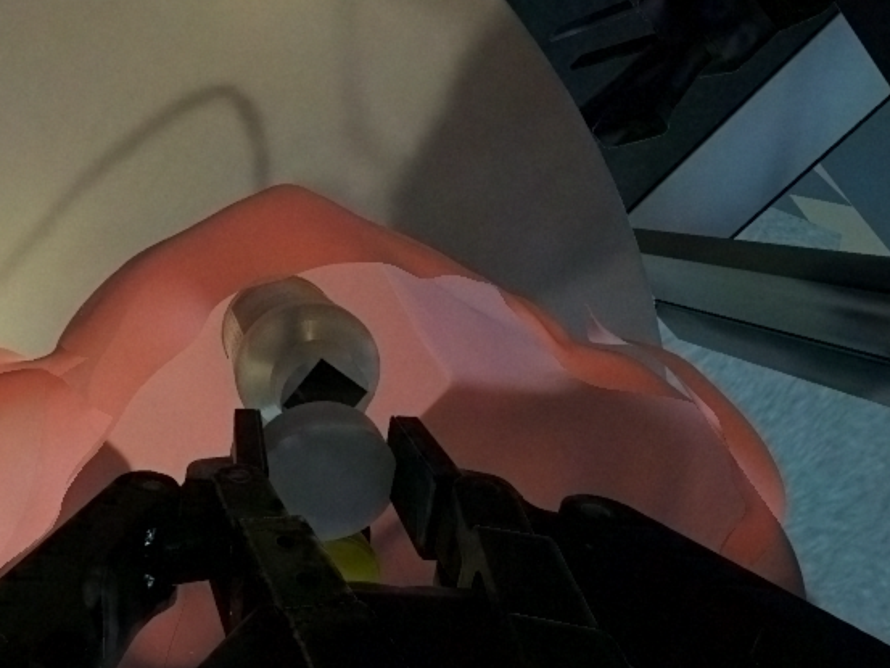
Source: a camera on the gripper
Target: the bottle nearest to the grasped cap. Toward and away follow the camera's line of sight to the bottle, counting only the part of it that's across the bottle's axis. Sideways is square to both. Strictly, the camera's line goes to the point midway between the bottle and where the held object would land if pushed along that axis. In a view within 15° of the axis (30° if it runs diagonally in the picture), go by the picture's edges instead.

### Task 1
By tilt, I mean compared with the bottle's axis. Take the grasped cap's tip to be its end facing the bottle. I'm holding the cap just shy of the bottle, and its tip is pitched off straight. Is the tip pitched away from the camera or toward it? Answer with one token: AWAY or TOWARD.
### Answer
TOWARD

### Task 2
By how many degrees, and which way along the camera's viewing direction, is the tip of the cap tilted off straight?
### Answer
4° toward the camera
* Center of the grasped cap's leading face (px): (316, 460)
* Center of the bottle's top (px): (325, 398)
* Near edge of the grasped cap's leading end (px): (285, 410)
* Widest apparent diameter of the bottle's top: 91 px
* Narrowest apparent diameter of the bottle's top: 80 px
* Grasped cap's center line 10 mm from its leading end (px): (324, 481)
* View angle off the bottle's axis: 27°
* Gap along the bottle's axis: 34.4 mm
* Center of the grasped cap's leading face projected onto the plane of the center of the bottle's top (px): (292, 413)
